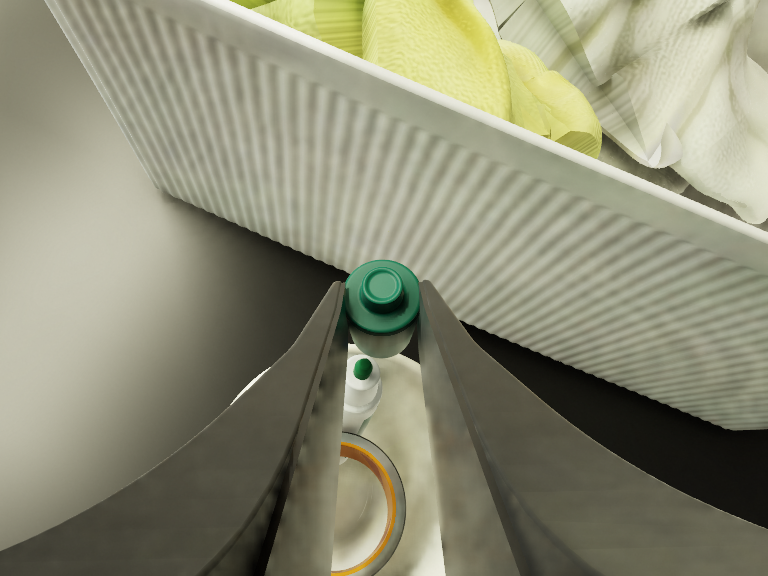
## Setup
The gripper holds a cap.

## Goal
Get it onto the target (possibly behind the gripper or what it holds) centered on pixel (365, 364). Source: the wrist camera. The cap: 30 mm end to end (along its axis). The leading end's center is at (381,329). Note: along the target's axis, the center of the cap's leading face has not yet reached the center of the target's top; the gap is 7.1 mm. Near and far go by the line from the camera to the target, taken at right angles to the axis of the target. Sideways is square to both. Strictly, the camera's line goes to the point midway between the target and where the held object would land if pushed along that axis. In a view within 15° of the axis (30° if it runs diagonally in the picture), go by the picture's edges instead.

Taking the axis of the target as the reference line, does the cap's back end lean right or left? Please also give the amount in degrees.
Left, 11°
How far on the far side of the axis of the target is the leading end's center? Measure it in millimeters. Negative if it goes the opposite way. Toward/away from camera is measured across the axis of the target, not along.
9
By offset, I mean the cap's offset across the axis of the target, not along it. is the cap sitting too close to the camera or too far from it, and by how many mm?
too far from the camera, 9 mm
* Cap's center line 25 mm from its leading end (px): (380,291)
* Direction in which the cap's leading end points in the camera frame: [0.00, 0.42, 0.91]
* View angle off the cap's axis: 21°
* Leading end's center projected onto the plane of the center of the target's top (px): (377,336)
